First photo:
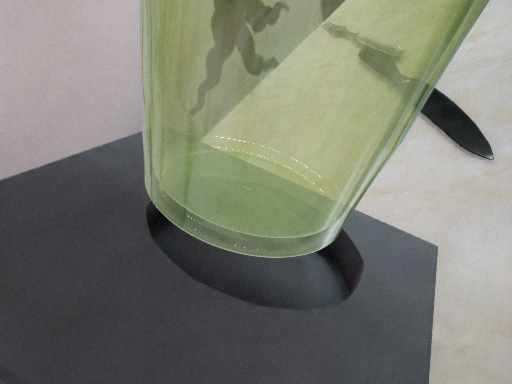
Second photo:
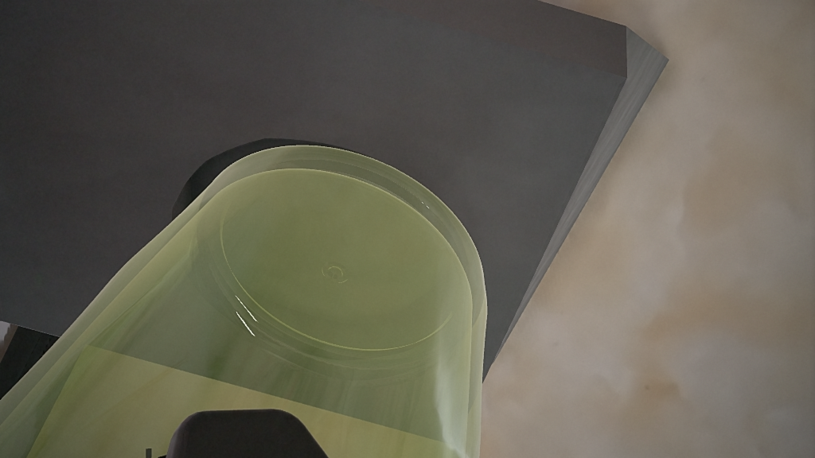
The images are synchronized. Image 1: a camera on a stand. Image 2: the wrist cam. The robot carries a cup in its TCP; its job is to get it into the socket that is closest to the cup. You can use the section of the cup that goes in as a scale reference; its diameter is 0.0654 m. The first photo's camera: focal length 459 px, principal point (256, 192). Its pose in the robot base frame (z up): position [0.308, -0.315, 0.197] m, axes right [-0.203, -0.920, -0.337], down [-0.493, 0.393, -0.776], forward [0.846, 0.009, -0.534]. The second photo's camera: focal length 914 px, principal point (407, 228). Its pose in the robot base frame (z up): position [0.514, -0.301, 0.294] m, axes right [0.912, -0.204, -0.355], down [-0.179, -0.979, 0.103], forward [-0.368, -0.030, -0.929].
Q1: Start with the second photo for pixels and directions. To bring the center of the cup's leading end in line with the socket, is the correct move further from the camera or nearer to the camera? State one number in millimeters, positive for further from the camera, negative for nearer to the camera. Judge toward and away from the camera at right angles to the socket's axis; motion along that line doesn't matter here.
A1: 9.1
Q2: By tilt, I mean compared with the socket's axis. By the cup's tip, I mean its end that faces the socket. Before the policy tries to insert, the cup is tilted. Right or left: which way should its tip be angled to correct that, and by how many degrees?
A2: Left, 4 degrees
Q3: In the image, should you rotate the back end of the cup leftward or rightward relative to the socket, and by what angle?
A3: Rightward, 4°
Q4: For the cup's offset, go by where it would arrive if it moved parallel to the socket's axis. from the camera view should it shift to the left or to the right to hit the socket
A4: to the left
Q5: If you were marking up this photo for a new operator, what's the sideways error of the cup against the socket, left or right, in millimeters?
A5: Right, 4.6 mm
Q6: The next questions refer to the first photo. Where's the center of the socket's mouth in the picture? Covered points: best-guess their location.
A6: (258, 230)
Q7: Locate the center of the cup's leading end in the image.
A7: (245, 194)
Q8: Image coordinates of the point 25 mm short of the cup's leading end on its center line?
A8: (266, 122)
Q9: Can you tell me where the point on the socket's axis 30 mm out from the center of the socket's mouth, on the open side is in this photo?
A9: (288, 141)
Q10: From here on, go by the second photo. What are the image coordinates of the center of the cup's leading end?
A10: (340, 262)
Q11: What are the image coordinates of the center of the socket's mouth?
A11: (317, 261)
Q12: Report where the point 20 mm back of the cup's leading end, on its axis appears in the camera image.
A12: (310, 331)
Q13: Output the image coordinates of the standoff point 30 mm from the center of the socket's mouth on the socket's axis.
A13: (282, 365)
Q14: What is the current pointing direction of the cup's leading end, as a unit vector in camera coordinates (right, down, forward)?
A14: [0.24, -0.64, 0.73]
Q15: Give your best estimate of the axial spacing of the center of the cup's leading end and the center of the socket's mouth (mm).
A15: 6.8
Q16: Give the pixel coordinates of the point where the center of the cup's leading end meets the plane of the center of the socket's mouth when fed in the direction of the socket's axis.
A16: (347, 240)
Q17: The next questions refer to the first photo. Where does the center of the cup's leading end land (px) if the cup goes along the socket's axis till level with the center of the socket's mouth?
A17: (239, 212)
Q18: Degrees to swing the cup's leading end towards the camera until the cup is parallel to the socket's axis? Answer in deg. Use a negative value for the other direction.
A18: 4
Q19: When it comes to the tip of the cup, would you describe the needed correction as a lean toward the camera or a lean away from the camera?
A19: Toward
